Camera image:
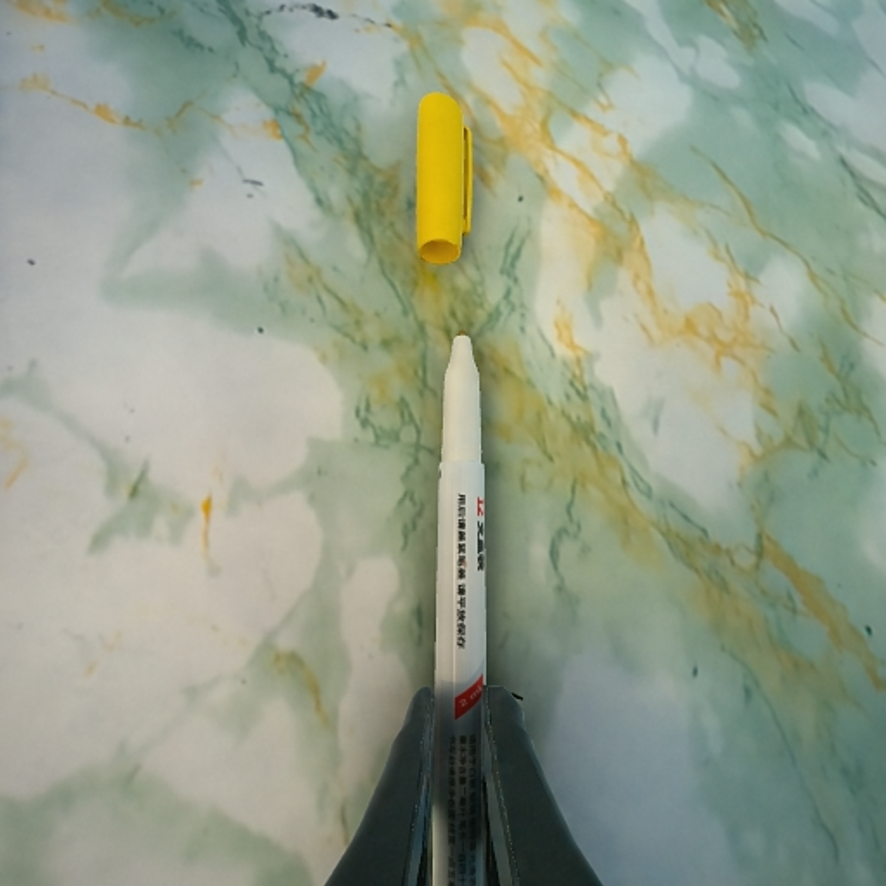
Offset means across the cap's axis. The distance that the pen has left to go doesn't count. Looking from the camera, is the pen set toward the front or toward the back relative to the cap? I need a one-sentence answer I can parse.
It is set toward the back.

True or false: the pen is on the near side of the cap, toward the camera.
False

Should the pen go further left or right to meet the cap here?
left

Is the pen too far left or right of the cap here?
right
